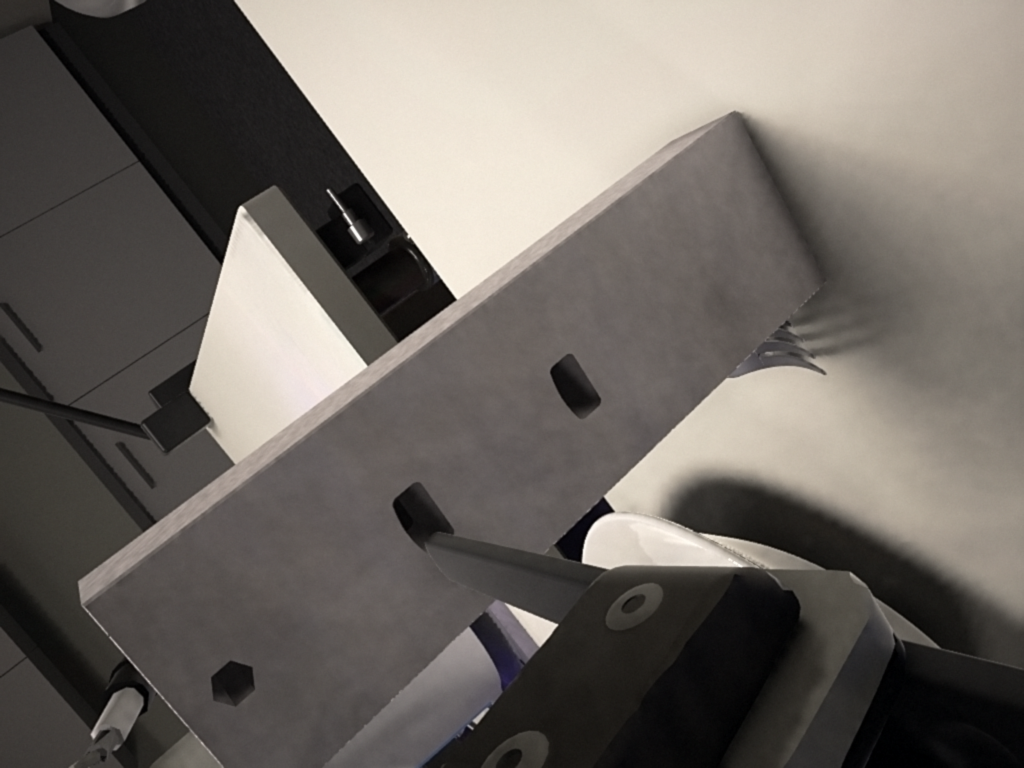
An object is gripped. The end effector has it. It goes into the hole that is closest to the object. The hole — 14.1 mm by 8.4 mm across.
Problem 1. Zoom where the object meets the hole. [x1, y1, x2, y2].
[250, 360, 600, 710]
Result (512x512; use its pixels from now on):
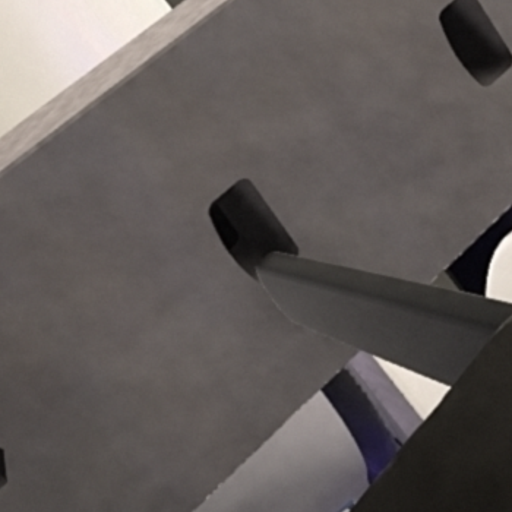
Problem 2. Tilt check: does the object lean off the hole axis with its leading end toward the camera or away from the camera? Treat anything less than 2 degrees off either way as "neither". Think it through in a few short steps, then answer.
Leading end at (278, 286)
30 mm back along its center line: (395, 325)
If it were straight, that would be at (401, 324)
The difference has a component of 5.6 px toward the camera
At about 9.06 px/mm, that's 5.6 / 9.06 = 0.6 mm
Its tail end leans asin(0.6 / 30) = 1° that way, so its leading end points away from the camera
=> neither
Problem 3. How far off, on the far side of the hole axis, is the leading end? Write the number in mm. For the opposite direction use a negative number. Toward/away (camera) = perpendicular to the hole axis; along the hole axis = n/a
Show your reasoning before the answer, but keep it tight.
Leading end at (278, 286), hole at (252, 233)
Gap along the axis ≈ 24.3 mm
Pushed straight in, it lands at (207, 263)
Its miss has a component of 34.4 px toward the camera
Scale that way ≈ 6.87 px/mm
Offset = 34.4 / 6.87 = 5.0 mm
=> -5.0
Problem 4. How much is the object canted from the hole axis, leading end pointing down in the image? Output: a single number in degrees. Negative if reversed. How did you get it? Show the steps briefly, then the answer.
Leading end at (278, 286)
30 mm back along its center line: (395, 325)
If it were straight, that would be at (401, 324)
The difference has a component of 2.0 px down in the image
At about 10.68 px/mm, that's 2.0 / 10.68 = 0.2 mm
Its tail end leans asin(0.2 / 30) = 0° that way
=> 0
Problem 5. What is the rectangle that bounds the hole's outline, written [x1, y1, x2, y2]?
[208, 179, 298, 283]
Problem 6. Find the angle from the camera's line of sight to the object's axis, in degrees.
23
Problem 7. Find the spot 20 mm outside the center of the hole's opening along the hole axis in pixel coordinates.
(313, 247)
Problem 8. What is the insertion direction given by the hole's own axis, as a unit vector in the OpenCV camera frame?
[-0.47, 0.05, 0.88]
